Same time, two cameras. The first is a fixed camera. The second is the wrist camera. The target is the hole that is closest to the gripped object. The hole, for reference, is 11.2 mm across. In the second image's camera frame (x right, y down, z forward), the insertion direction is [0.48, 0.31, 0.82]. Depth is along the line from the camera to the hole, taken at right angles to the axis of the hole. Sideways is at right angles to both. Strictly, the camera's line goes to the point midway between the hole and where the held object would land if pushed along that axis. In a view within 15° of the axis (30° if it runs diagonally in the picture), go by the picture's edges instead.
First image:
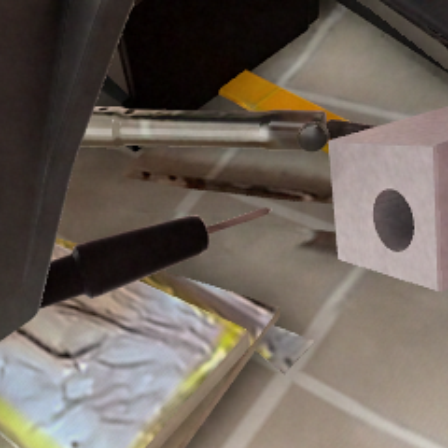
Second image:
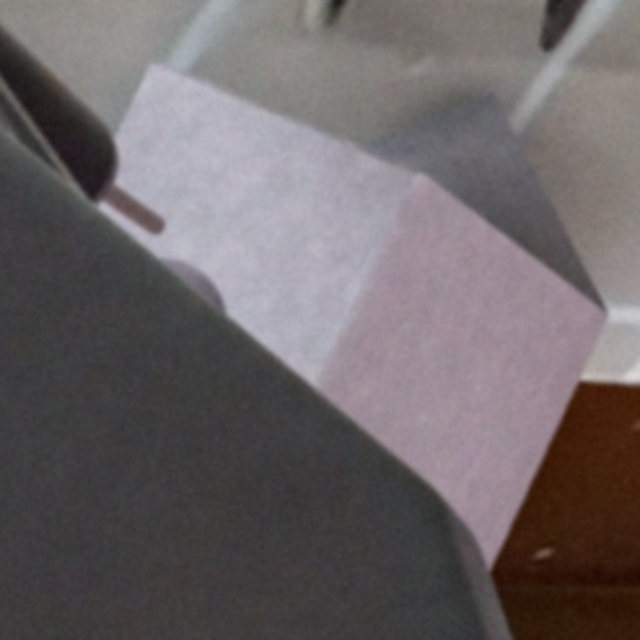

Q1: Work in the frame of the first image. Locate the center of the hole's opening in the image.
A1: (392, 220)
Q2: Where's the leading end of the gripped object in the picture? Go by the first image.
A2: (273, 208)
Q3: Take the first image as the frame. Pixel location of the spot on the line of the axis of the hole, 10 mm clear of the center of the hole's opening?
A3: (338, 236)
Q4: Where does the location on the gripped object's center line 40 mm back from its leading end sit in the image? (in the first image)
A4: (62, 280)
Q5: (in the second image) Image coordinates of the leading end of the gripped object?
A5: (165, 231)
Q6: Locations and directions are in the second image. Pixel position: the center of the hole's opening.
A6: (157, 332)
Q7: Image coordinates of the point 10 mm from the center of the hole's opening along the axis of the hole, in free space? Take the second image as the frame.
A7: (99, 304)
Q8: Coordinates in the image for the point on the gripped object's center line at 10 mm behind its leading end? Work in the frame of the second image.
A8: (97, 185)
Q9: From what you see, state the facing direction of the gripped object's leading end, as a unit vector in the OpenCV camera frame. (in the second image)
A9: [0.50, 0.37, 0.78]
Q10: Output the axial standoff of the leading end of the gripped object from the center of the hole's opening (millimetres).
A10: 17.9 mm
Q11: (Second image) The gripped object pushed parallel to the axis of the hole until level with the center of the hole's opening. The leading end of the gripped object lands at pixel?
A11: (266, 288)
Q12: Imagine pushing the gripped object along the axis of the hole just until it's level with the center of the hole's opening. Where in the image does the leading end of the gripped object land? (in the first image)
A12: (368, 181)
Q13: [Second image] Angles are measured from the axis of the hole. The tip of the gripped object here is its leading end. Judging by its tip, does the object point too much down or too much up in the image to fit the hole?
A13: down
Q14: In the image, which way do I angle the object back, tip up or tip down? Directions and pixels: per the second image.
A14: Tip up
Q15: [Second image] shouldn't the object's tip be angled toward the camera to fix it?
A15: no
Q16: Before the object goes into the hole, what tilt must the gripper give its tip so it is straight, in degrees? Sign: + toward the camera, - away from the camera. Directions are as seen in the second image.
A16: -3°
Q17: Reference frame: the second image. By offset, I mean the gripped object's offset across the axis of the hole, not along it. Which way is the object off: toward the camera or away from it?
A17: Toward the camera, 6.2 mm.
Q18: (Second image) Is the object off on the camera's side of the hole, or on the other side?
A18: the camera's side
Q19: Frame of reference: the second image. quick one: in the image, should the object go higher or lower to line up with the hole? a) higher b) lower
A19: b
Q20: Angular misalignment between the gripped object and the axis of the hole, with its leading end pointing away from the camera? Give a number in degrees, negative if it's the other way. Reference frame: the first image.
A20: -3
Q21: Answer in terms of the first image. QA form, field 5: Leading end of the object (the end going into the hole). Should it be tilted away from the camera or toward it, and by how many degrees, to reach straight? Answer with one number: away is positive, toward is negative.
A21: 3°
